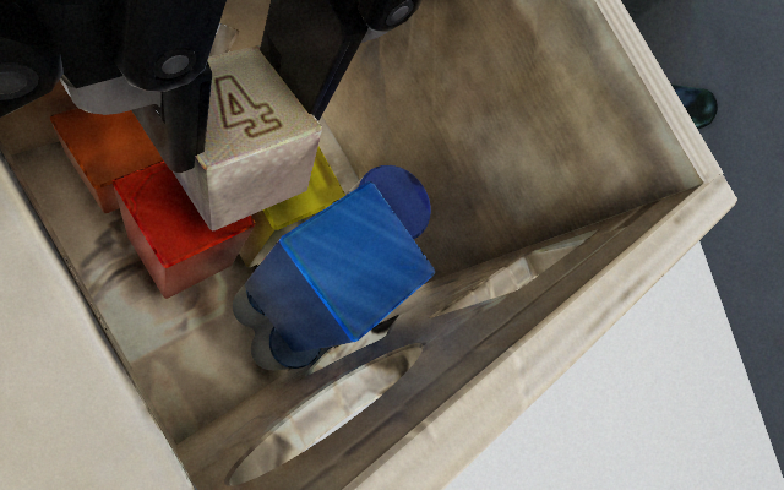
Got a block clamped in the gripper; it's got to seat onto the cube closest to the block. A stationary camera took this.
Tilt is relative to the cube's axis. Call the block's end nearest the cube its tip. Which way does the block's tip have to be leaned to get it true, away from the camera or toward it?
Away
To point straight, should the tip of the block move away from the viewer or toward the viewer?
away
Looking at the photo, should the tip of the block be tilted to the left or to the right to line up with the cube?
To the left.
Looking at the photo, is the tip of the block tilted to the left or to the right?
To the right.
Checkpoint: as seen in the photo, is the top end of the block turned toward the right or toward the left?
left
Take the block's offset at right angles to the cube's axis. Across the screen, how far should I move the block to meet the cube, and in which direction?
10.3 mm to the left
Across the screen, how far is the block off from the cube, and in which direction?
10.3 mm to the right
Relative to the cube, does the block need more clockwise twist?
No.
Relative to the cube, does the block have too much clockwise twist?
Yes.
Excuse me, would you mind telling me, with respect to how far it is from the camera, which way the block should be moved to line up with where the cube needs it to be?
Nearer the camera
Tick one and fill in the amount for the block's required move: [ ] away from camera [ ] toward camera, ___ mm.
Toward camera, 7.9 mm
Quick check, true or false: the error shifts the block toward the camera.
False
